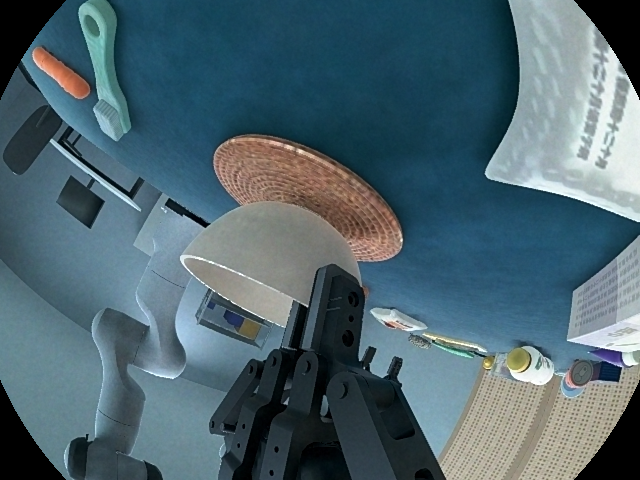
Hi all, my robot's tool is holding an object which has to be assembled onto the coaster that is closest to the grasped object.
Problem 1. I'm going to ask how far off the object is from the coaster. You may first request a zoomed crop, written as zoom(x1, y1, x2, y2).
zoom(130, 20, 520, 410)
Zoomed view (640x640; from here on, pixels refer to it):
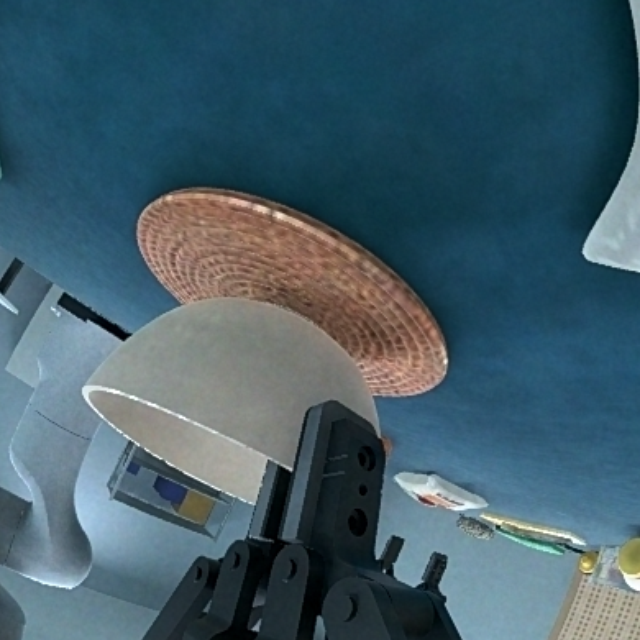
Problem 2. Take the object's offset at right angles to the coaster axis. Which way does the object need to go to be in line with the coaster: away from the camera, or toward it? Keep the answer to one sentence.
It needs to go away from the camera.
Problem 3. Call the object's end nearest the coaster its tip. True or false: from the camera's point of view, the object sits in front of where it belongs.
True
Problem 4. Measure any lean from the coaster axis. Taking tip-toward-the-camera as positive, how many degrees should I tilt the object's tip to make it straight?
12 degrees
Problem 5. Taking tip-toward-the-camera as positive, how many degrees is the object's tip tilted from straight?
-12 degrees
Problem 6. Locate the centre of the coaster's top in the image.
x=278, y=321
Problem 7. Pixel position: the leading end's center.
x=282, y=341
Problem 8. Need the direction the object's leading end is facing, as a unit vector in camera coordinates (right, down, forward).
[0.35, -0.81, 0.48]
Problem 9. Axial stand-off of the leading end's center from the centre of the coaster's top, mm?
12 mm
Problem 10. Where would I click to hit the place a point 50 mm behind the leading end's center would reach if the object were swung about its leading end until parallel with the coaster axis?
x=231, y=445
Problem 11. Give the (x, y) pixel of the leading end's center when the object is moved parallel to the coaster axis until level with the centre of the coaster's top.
x=294, y=318
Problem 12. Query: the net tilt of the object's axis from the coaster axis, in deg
12 degrees
